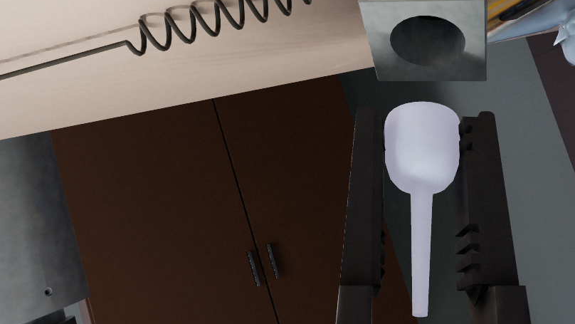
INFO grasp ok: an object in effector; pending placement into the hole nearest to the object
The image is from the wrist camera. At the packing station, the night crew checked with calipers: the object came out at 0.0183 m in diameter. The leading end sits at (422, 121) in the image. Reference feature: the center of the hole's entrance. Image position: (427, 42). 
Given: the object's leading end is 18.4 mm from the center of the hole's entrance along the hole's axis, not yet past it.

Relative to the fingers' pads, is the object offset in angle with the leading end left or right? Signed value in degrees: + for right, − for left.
3
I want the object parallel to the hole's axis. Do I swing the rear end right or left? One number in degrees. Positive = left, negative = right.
4
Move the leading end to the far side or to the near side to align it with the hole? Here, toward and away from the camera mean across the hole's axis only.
near side
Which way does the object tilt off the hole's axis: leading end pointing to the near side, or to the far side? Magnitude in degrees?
near side, 2°
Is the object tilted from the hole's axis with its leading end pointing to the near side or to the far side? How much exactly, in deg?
near side, 2°
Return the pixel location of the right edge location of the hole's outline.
(465, 45)
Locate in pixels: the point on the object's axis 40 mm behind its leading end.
(420, 289)
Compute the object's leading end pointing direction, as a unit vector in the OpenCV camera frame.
[0.02, -0.82, 0.57]
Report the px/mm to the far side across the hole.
2.7
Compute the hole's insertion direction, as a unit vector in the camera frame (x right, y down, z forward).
[0.09, -0.80, 0.59]
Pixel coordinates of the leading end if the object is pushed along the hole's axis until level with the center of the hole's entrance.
(428, 63)
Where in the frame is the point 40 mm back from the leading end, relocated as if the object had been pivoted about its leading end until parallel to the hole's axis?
(407, 286)
